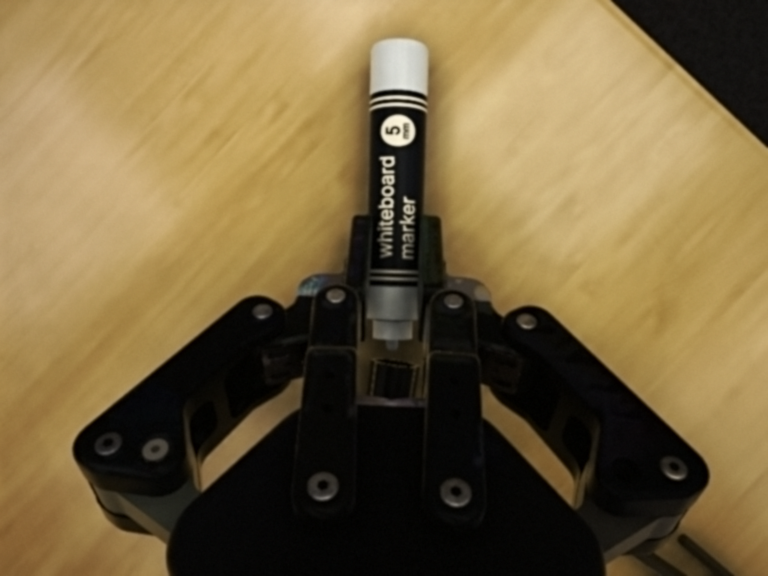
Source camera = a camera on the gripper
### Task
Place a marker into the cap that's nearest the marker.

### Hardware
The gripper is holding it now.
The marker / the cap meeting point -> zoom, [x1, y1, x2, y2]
[270, 190, 500, 420]
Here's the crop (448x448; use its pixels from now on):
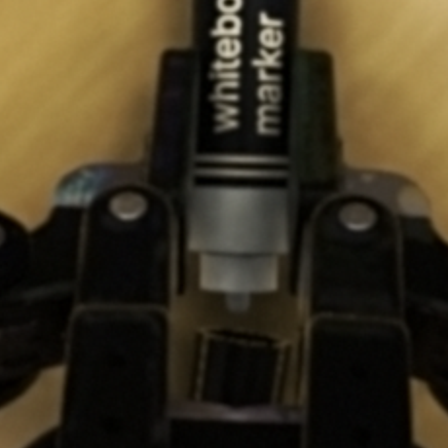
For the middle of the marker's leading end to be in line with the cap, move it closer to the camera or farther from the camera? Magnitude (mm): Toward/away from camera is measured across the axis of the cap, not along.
Unclear from this view: somewhere between 7.0 mm closer and 4.0 mm farther. A closer look or another angle would help.
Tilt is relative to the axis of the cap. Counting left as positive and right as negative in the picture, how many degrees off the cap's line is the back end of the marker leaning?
7°
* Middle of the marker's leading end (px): [237, 313]
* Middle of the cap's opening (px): [244, 336]
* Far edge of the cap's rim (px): [244, 331]
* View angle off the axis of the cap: 83°
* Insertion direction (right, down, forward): [-0.14, 0.99, 0.01]
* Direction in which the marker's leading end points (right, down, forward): [-0.03, 1.00, 0.01]
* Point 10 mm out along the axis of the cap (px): [252, 278]
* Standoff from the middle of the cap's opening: 3.9 mm
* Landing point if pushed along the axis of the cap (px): [234, 336]
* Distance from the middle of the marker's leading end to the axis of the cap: 2.4 mm
